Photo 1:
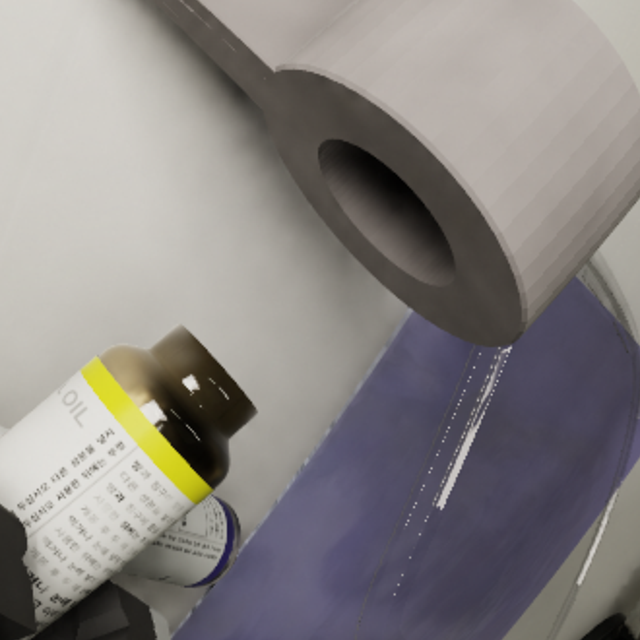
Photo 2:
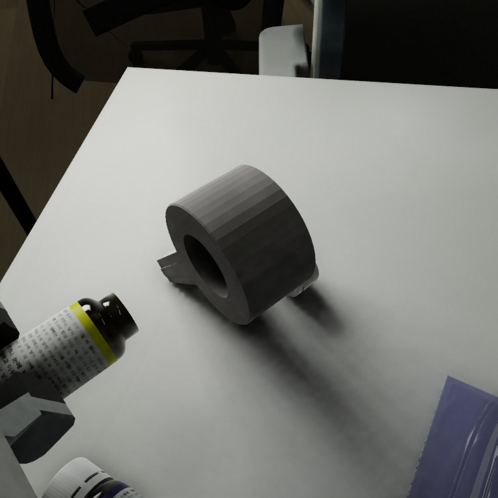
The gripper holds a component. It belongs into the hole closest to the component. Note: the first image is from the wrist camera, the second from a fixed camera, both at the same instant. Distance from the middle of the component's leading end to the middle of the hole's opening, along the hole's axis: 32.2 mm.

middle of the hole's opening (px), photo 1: x=384, y=214
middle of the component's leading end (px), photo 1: x=218, y=368
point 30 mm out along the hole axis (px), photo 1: x=229, y=358
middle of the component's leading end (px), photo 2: x=125, y=312
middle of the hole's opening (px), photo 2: x=205, y=266
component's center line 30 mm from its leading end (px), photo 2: x=43, y=366
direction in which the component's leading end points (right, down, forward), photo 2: [0.76, -0.53, 0.37]
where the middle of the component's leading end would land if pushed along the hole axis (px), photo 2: x=202, y=262
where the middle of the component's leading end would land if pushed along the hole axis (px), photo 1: x=388, y=211
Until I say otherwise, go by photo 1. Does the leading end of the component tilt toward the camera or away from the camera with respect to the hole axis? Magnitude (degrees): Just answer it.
toward, 1 deg
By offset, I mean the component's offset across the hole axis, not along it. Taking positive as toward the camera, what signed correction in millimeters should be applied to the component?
-1.9 mm
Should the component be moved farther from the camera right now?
Yes
